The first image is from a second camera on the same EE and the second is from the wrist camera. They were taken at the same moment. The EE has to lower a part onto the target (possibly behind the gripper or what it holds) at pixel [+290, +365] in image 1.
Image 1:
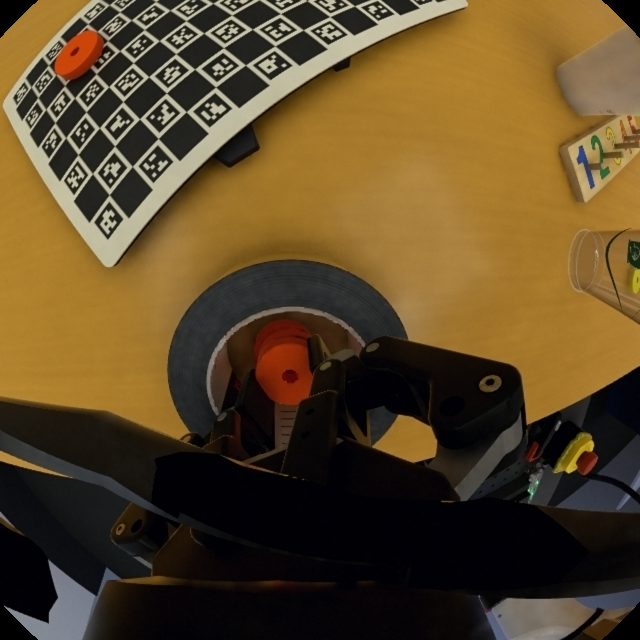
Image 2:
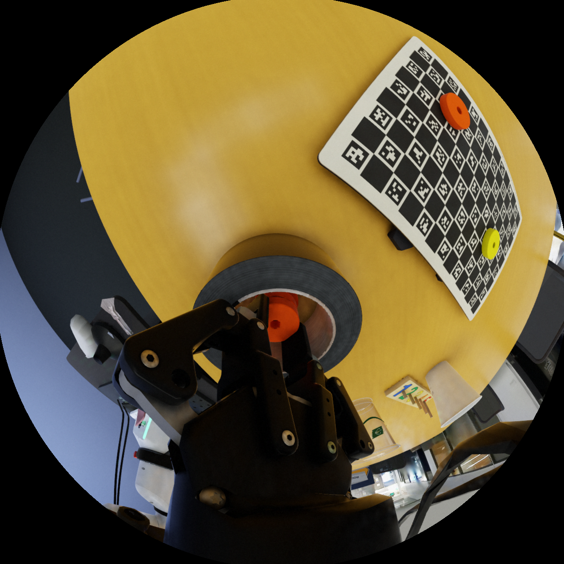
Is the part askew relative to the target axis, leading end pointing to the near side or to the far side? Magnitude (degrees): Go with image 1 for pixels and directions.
0°
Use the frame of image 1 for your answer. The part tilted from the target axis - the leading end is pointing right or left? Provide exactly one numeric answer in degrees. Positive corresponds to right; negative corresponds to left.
3
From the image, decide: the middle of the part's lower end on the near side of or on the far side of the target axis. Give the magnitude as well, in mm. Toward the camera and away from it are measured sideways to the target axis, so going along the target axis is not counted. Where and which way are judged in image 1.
0 mm
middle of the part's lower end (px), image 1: [290, 367]
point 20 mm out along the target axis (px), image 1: [292, 383]
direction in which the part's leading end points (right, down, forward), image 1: [-0.08, -0.30, 0.95]
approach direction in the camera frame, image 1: [-0.14, -0.30, 0.94]
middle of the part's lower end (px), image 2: [275, 316]
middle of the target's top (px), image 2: [274, 314]
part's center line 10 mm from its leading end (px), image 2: [275, 324]
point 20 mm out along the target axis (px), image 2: [275, 332]
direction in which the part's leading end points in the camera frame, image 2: [-0.04, -0.42, 0.91]
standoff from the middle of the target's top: 3 mm
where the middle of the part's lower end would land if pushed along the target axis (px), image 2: [275, 314]
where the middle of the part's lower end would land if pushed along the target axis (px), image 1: [290, 365]
